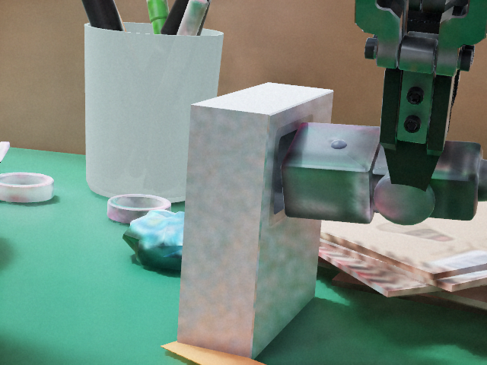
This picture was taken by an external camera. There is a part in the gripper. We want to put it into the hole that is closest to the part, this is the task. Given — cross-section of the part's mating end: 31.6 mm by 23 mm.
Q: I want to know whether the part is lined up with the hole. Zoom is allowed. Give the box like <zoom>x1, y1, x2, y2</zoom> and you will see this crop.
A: <zoom>187, 10, 487, 310</zoom>
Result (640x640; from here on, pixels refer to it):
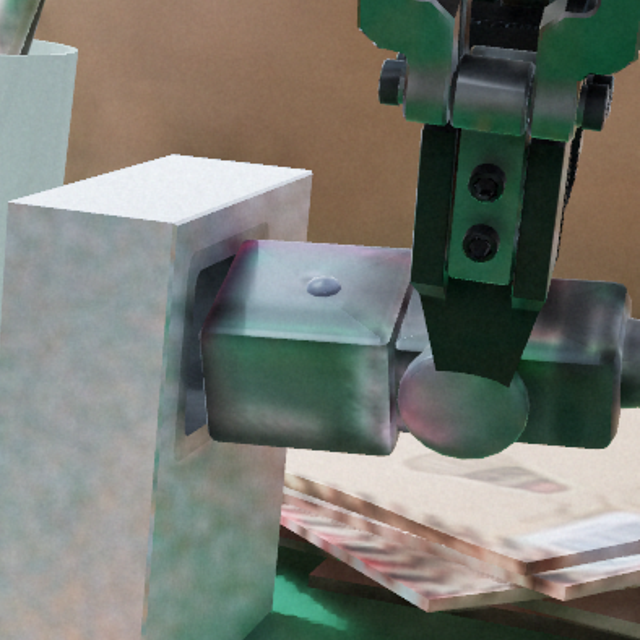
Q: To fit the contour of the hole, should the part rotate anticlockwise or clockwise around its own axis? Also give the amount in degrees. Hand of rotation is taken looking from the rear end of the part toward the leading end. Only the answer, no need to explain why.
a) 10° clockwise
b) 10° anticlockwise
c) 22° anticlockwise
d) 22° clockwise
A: d
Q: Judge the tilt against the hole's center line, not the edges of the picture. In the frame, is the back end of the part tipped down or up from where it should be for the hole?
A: up
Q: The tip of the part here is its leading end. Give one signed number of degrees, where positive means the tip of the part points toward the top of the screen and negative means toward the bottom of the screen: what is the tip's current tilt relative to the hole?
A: -4
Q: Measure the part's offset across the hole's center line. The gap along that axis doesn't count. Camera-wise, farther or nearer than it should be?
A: Nearer
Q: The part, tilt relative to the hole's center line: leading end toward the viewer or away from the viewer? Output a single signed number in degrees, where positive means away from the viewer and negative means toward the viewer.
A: -2
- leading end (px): (223, 337)
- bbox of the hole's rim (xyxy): [183, 242, 261, 439]
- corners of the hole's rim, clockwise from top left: (196, 271), (261, 242), (248, 395), (183, 439)
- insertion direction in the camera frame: [-0.93, -0.14, 0.33]
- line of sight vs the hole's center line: 74°
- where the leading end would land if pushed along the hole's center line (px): (216, 336)
